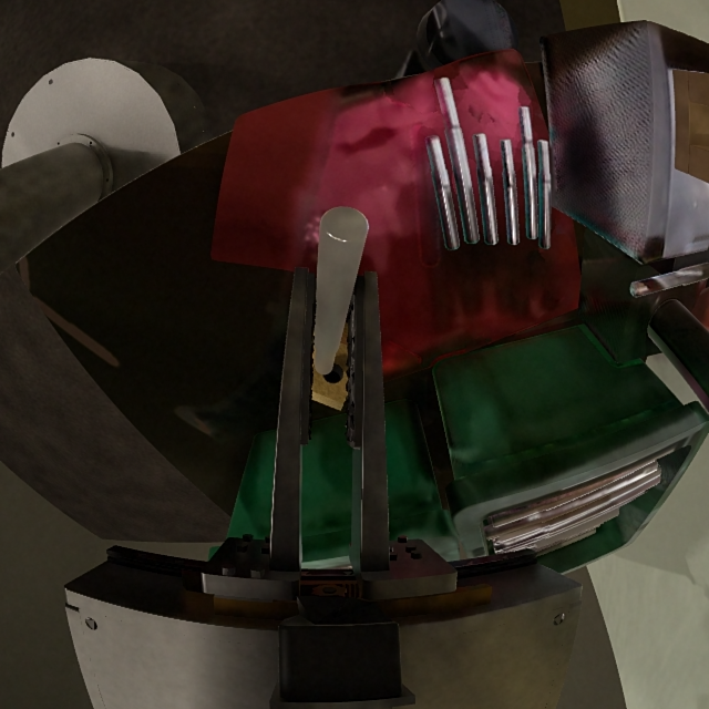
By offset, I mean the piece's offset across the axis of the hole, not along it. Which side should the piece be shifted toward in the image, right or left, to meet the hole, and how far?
Right, 5.7 mm
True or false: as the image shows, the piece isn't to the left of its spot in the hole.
False
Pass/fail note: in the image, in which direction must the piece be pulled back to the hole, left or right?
Right
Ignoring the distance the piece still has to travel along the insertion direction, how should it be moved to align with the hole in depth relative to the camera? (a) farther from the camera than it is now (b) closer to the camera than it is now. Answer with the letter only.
b
